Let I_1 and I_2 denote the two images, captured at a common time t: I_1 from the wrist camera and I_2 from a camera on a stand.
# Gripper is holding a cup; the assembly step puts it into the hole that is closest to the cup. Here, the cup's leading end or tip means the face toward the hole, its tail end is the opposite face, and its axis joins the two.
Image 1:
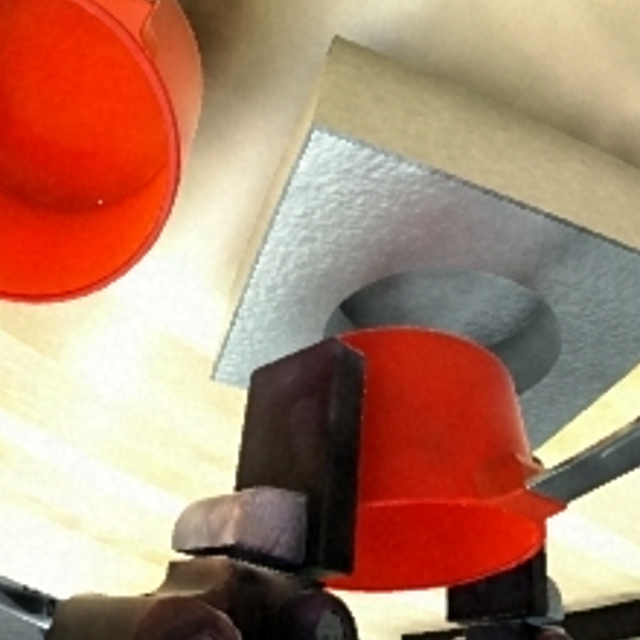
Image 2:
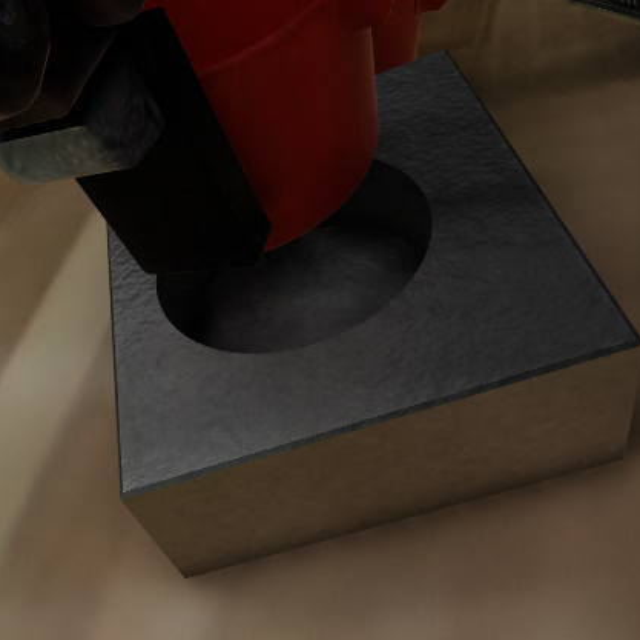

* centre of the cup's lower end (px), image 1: (390, 395)
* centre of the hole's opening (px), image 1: (442, 350)
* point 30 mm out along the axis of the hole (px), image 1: (446, 473)
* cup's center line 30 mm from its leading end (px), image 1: (401, 530)
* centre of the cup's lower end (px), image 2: (241, 166)
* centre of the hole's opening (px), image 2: (286, 245)
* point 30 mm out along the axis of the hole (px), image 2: (240, 100)
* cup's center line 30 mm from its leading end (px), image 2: (190, 8)
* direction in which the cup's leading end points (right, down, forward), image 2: [0.28, 0.50, 0.82]
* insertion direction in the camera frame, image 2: [0.31, 0.56, 0.77]
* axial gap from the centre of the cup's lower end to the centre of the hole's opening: 12.3 mm
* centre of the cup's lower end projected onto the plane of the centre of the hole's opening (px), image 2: (259, 218)
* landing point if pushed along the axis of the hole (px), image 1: (392, 347)
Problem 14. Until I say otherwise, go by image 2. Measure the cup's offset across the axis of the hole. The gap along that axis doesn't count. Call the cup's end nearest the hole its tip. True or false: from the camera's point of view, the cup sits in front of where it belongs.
False
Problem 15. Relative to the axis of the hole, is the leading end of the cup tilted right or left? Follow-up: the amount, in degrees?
left, 1.0°
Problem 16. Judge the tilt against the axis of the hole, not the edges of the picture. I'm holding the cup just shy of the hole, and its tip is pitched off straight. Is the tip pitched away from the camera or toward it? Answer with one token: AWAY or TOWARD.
AWAY
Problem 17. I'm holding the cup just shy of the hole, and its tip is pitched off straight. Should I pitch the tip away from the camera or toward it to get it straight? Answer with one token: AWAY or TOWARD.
TOWARD
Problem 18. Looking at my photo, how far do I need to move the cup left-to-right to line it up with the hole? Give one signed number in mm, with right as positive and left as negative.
+3.4 mm
